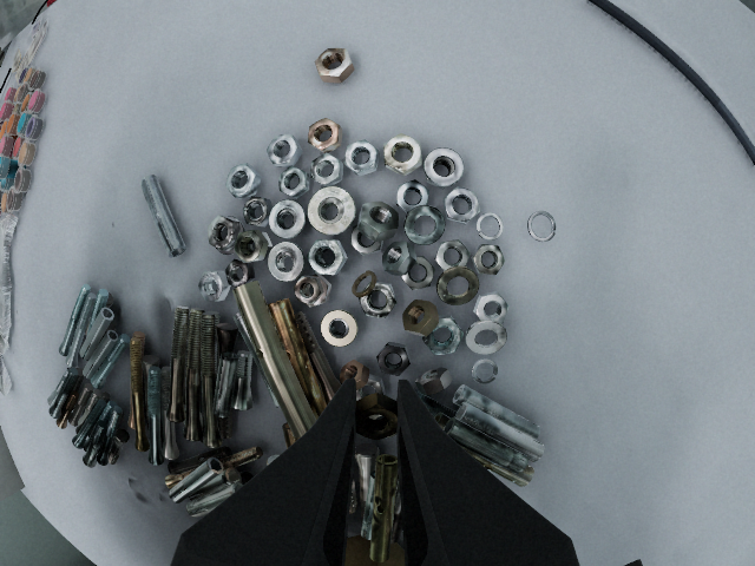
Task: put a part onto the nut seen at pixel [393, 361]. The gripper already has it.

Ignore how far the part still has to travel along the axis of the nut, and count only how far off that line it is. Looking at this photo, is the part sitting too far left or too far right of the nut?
It's sitting too far left.
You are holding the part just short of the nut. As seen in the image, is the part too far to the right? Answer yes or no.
No
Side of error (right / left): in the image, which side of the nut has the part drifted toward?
Left
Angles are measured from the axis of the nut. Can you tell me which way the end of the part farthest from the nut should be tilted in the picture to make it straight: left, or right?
Left
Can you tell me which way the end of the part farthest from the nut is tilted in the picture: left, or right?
Right
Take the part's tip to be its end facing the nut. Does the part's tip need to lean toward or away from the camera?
It needs to lean away from the camera.
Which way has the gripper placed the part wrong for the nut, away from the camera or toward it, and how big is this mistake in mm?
Away from the camera, 10.3 mm.
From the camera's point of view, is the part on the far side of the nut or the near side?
The far side
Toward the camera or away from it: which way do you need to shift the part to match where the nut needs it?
Toward
